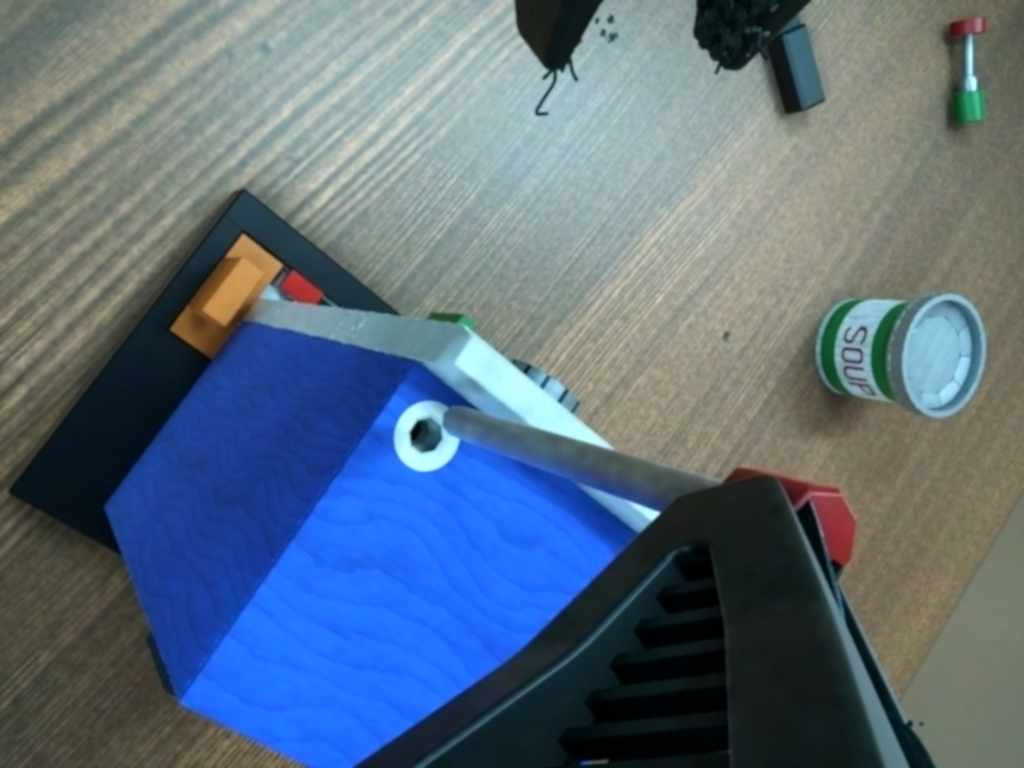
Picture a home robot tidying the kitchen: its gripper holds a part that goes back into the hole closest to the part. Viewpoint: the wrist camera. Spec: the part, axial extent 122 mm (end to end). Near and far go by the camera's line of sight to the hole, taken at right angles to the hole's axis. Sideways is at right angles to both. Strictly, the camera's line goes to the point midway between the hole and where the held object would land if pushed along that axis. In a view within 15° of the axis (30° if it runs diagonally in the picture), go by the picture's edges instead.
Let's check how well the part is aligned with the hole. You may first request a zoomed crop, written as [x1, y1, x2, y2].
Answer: [390, 320, 550, 480]
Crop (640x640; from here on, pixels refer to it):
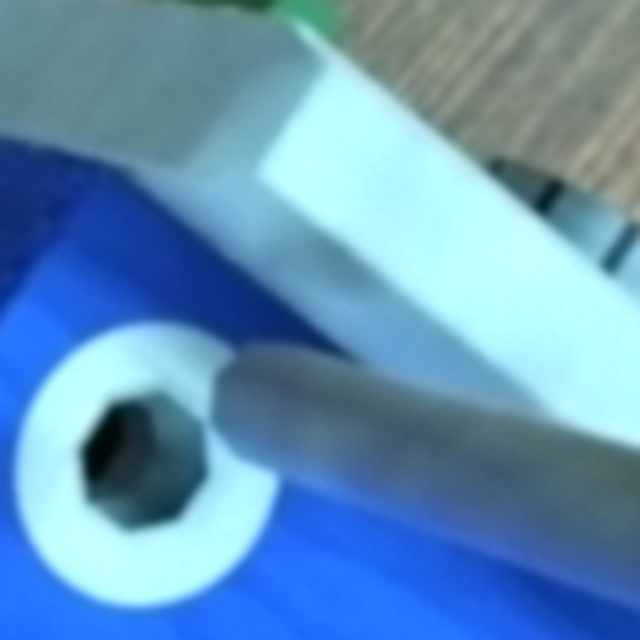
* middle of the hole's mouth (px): (150, 464)
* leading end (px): (234, 393)
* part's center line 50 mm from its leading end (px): (628, 521)
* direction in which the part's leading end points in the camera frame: [-0.44, -0.09, 0.89]
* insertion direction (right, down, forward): [-0.47, -0.11, 0.88]
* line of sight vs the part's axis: 23°
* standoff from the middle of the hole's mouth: 14 mm
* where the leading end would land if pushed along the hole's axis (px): (140, 360)
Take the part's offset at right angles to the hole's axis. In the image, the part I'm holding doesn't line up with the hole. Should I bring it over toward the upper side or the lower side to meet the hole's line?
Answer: lower
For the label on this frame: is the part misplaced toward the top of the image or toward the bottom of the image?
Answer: Top
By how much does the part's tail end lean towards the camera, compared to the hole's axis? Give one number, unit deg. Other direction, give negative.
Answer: 2
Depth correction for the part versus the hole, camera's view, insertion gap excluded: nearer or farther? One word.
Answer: farther
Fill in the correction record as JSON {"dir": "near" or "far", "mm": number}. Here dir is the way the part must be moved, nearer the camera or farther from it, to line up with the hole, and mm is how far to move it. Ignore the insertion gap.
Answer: {"dir": "far", "mm": 3}
